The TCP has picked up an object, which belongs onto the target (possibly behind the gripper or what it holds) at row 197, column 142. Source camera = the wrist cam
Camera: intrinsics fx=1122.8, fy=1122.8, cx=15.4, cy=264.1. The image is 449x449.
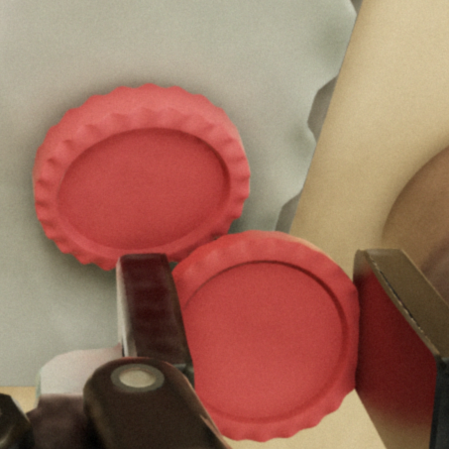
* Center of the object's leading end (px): (253, 330)
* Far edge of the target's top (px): (162, 270)
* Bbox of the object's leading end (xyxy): [149, 229, 358, 426]
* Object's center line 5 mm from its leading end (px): (259, 341)
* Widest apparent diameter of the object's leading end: 212 px
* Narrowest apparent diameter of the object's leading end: 195 px
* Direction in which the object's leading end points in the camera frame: [0.03, -0.27, 0.96]
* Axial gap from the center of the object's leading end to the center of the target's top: 10.5 mm
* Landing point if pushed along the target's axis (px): (240, 281)
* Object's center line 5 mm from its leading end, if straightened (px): (260, 355)
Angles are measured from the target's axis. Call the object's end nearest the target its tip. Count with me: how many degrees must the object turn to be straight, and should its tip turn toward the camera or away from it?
29 degrees, toward the camera.
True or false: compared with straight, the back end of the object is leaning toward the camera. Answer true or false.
true
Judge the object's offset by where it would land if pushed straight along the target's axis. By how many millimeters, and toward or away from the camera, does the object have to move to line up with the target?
22.5 mm toward the camera.
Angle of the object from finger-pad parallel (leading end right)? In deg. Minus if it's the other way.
0
